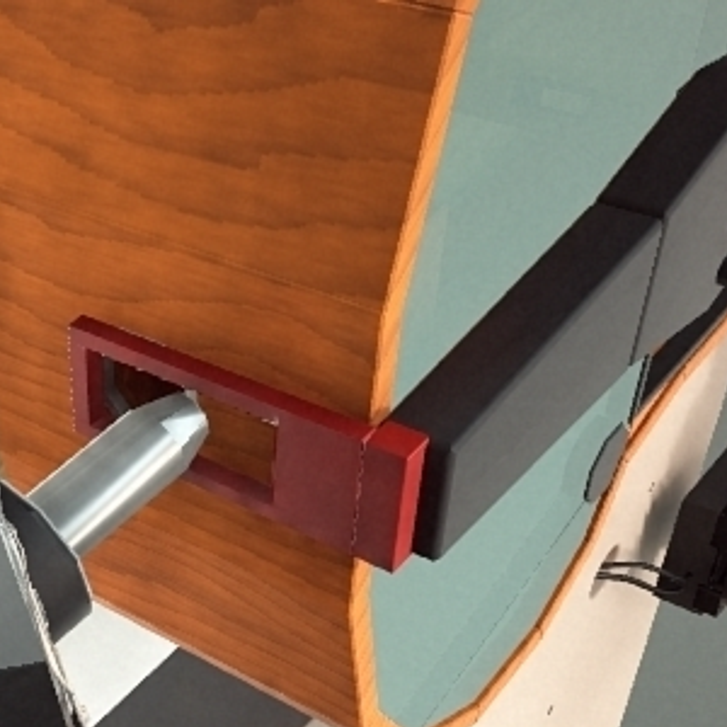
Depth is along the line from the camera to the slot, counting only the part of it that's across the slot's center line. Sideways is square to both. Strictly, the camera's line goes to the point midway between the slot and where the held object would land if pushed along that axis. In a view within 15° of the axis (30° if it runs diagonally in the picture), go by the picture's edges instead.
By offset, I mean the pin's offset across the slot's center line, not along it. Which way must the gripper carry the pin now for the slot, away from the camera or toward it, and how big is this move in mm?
Away from the camera, 13.4 mm.

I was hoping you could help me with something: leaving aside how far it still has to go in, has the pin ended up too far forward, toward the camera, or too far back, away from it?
forward

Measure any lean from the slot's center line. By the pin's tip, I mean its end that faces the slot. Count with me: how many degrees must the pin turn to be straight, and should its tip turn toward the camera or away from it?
18 degrees, away from the camera.
